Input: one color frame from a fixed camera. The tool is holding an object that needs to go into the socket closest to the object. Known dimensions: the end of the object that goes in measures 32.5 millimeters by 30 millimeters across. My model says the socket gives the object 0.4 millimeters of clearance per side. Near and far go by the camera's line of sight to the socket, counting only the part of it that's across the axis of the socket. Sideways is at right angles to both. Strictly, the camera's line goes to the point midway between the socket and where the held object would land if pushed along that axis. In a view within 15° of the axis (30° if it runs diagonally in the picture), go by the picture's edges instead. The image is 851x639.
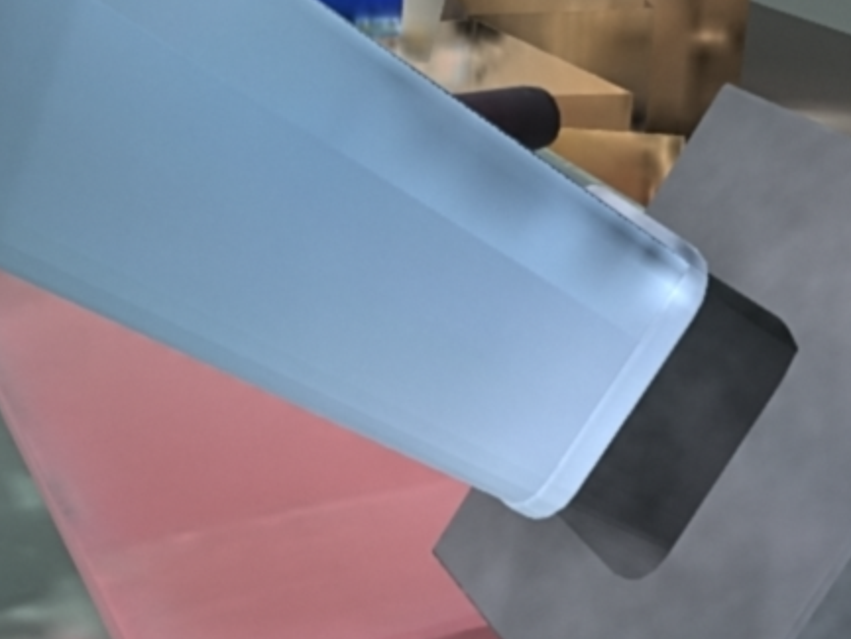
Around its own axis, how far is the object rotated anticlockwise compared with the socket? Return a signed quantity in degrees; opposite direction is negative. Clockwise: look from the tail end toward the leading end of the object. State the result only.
-1
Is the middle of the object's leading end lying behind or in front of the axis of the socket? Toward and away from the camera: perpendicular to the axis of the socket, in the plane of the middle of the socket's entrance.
behind
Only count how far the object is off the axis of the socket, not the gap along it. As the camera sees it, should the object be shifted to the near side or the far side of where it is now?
the near side
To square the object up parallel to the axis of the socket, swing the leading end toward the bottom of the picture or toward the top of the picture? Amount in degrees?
1° up
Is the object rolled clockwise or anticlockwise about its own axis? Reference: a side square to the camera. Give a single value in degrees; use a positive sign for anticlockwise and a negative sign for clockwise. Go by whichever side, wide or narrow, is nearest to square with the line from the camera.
-7
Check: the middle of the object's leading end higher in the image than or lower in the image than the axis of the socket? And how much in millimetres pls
2 mm higher
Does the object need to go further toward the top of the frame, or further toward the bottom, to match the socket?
Further toward the bottom
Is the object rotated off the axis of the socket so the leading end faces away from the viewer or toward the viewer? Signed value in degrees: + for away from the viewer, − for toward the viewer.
-4
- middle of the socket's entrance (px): (651, 410)
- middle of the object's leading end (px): (578, 353)
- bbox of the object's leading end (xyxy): [454, 188, 729, 540]
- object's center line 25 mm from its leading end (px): (380, 236)
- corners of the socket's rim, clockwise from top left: (662, 243), (810, 337), (639, 599), (517, 472)
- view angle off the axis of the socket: 51°
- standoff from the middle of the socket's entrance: 11 mm
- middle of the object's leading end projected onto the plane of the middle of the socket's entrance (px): (651, 393)
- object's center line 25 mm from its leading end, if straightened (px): (385, 245)
